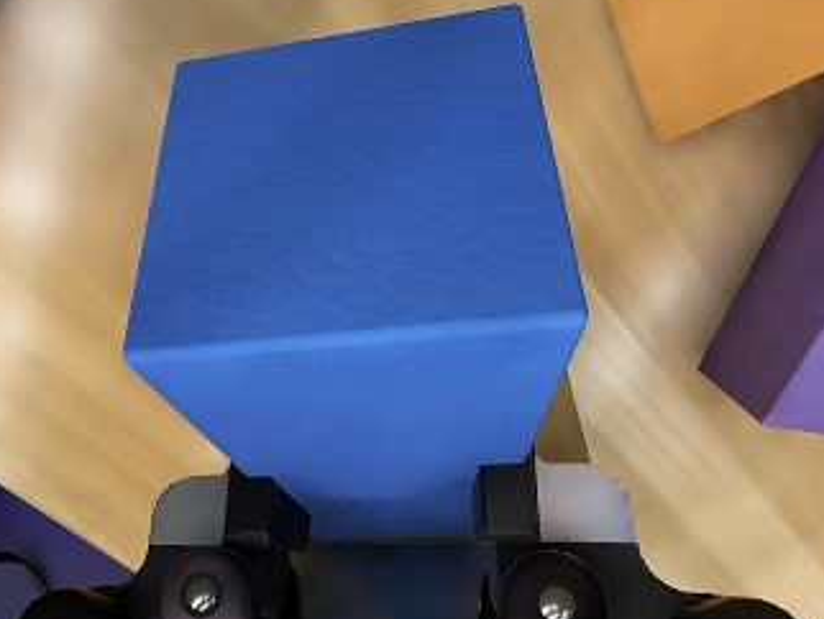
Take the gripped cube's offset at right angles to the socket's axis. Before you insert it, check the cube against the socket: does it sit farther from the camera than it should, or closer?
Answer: Closer

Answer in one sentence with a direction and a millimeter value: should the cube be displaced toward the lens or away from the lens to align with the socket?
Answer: It should be displaced 2.4 mm away from the lens.

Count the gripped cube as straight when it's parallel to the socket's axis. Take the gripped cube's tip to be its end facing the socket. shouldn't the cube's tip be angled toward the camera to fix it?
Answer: yes

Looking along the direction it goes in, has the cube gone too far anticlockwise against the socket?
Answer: Yes

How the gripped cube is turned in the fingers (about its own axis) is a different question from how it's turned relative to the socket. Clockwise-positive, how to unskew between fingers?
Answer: +2.0°

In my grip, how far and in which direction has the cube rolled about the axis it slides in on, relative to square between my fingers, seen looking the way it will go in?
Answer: 2.0° counterclockwise
